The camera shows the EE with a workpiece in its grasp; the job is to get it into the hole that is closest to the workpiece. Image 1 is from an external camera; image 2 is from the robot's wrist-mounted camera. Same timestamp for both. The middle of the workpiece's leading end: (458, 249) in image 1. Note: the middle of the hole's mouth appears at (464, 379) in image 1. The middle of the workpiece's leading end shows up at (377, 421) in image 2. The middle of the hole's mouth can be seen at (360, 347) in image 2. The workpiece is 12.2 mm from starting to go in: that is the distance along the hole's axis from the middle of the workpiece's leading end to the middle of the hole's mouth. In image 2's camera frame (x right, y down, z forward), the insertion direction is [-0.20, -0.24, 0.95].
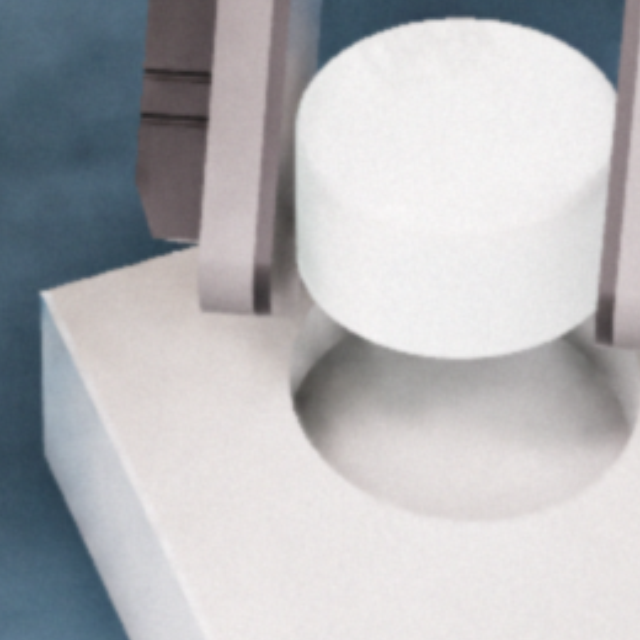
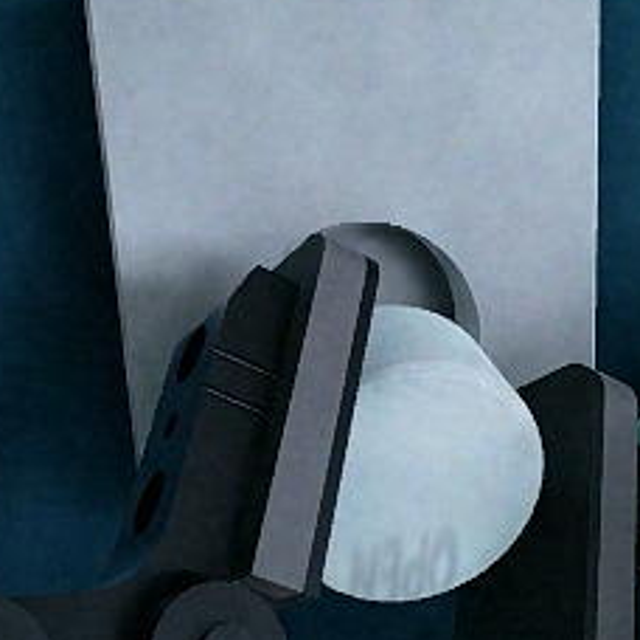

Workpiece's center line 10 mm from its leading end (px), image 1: (459, 168)
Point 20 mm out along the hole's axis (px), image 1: (478, 245)
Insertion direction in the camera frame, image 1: [0.03, 0.63, 0.78]
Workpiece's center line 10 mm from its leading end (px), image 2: (400, 462)
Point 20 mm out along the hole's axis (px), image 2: (403, 391)
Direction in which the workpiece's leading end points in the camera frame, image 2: [-0.20, -0.39, 0.90]
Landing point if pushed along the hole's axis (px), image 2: (354, 392)
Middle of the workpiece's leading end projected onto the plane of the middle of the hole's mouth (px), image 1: (451, 329)
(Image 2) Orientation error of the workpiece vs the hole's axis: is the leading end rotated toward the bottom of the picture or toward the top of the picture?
Up
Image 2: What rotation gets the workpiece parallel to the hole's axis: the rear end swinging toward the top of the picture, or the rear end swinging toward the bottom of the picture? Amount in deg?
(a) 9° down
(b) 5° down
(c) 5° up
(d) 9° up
d
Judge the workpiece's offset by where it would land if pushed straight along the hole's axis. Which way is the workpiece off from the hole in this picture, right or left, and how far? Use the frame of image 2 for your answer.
Left, 0.9 mm
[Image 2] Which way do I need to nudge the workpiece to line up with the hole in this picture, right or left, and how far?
Right, 0.9 mm
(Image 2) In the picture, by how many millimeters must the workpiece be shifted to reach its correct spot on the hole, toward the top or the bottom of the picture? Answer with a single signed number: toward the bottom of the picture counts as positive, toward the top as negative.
-6.1 mm
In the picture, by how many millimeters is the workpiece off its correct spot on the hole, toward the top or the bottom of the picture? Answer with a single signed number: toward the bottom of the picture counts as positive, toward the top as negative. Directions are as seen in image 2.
+6.1 mm
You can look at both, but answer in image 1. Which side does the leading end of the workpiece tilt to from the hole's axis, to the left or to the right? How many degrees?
Right, 4°
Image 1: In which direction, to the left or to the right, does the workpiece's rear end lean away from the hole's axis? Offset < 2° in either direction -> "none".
Left
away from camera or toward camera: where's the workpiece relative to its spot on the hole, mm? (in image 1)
away from camera, 5.9 mm
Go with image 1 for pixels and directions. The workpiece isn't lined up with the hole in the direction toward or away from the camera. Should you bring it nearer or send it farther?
Nearer
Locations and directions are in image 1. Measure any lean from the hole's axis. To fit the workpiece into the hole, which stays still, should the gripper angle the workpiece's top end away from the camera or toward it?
Angle the top end 8 degrees toward the camera.
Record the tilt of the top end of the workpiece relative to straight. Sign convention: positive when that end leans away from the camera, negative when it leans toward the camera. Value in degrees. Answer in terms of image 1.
8°
